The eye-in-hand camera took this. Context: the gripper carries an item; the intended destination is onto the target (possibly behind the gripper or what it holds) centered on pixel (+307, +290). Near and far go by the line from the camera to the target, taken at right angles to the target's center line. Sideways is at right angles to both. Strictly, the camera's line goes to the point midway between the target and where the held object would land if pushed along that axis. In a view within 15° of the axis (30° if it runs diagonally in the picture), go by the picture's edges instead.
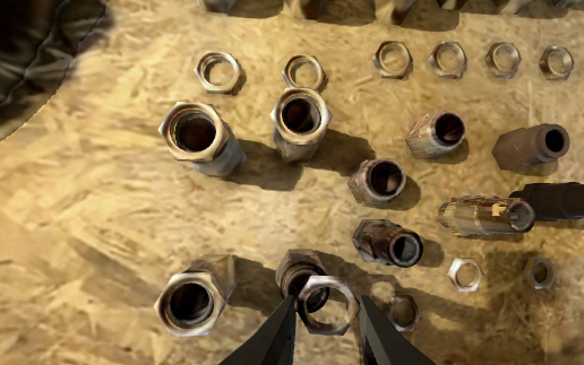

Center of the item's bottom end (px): (327, 303)
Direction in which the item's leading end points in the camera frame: [0.06, -0.12, 0.99]
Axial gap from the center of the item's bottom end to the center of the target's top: 6.3 mm
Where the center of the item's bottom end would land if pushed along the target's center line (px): (324, 298)

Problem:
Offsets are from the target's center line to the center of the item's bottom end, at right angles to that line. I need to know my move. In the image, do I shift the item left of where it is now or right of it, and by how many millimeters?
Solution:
Left of it, 5.8 mm

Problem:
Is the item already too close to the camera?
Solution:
No

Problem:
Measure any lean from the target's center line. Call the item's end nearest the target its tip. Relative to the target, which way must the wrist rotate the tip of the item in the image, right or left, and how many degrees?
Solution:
Left, 14 degrees

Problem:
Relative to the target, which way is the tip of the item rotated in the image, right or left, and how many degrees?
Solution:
Right, 14 degrees
